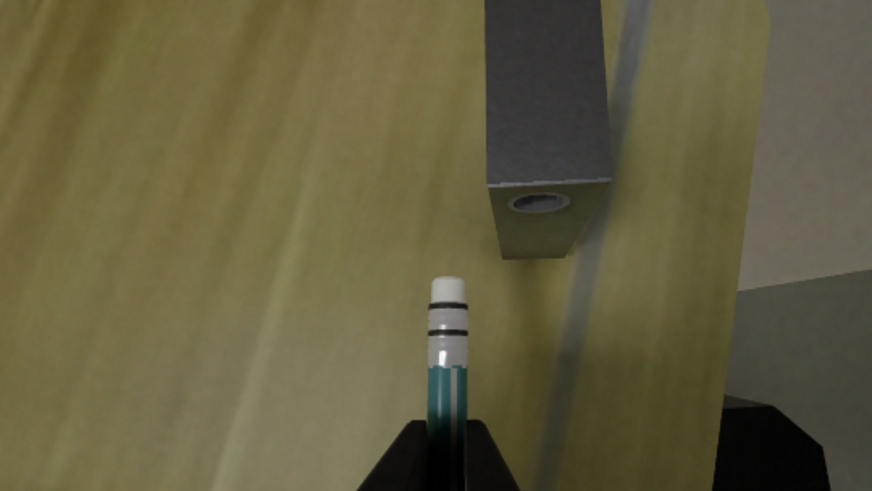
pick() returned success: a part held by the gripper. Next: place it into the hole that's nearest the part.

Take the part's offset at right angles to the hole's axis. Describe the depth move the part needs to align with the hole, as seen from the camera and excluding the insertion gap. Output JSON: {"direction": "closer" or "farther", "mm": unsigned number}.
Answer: {"direction": "closer", "mm": 2.1}
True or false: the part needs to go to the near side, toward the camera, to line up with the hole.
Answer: True
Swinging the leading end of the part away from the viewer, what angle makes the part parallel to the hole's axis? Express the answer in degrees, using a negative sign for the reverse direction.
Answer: -4
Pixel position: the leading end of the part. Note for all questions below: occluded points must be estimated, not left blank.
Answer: (448, 279)
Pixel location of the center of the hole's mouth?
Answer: (538, 203)
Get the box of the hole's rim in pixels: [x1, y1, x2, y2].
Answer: [513, 194, 564, 211]
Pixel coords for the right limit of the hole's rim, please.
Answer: (564, 202)
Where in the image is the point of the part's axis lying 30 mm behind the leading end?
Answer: (447, 437)
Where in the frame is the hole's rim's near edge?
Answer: (541, 194)
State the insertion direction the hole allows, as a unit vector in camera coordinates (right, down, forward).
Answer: [0.00, -0.99, 0.17]
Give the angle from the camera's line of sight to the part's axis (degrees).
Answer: 78°
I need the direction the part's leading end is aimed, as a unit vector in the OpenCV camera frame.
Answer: [0.00, -0.97, 0.23]
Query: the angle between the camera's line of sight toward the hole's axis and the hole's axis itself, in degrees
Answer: 72°
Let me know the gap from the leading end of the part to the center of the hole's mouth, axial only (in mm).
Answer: 14.9 mm
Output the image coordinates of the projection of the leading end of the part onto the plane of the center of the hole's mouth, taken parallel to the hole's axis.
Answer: (448, 208)
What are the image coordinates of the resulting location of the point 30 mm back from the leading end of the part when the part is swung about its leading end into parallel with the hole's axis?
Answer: (447, 435)
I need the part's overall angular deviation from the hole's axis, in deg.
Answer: 4°
